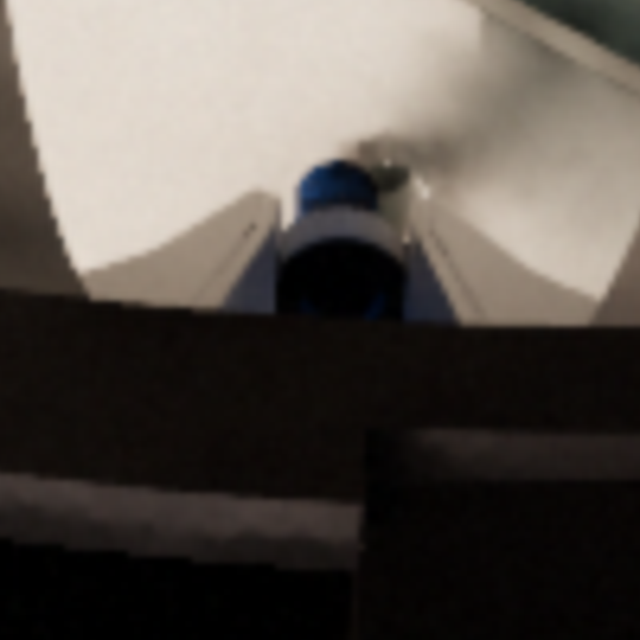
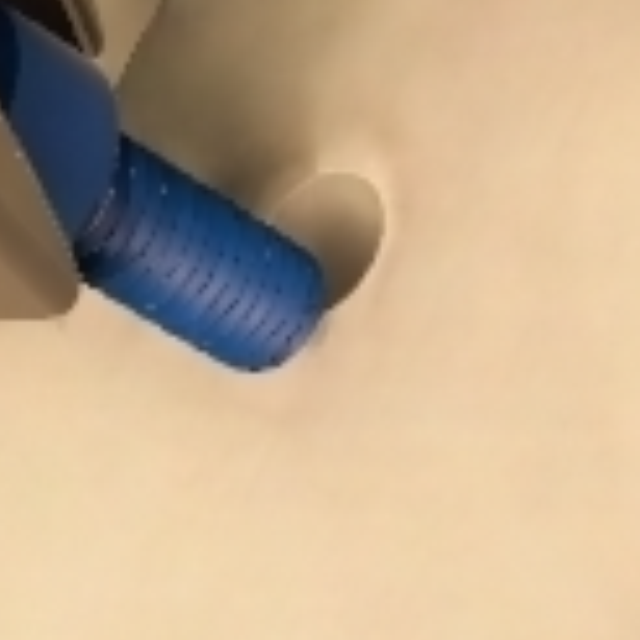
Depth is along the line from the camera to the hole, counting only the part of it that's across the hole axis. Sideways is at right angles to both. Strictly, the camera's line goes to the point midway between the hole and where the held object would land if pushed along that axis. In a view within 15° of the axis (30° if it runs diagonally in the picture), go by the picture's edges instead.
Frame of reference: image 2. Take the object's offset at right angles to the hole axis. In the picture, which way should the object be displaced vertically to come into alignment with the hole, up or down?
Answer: Up
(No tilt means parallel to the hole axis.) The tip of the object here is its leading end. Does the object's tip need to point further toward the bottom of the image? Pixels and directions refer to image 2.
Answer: Yes
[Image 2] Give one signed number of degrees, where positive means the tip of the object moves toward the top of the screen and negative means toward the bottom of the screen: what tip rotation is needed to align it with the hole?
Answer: -3
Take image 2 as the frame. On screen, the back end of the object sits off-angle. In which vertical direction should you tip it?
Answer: Up
